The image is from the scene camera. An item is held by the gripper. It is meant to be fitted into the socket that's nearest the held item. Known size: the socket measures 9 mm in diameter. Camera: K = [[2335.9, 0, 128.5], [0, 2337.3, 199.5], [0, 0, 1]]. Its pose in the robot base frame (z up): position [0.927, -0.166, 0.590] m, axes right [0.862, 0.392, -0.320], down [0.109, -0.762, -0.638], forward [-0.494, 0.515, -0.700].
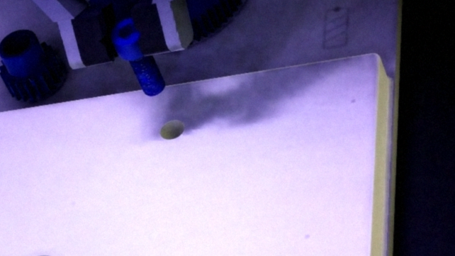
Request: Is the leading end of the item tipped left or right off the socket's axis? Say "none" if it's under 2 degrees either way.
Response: none

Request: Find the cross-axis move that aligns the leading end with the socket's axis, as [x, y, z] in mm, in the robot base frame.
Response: [-2.6, 2.1, 0.0]

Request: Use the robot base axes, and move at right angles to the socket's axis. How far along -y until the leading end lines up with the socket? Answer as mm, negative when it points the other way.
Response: -2.1

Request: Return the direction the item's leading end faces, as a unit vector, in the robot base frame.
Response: [0.01, 0.01, -1.00]

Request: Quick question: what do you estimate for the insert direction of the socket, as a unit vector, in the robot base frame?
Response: [0.00, 0.00, -1.00]

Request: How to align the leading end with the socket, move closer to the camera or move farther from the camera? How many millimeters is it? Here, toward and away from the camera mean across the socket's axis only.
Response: 3.3 mm farther

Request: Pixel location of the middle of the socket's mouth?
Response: (172,129)

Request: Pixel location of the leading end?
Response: (154,87)

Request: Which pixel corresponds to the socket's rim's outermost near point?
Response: (175,137)

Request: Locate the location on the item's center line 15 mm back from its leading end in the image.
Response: (140,58)

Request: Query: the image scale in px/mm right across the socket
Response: 2.8

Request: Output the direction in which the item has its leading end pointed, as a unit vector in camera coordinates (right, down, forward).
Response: [0.33, 0.63, 0.70]

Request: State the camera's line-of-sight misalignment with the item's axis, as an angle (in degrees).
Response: 48

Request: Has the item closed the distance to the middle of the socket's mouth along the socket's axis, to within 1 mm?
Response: no

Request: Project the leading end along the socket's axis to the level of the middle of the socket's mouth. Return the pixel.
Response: (176,134)

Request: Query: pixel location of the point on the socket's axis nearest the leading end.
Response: (150,82)

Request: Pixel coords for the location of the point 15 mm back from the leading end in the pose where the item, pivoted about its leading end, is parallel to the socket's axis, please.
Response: (140,58)
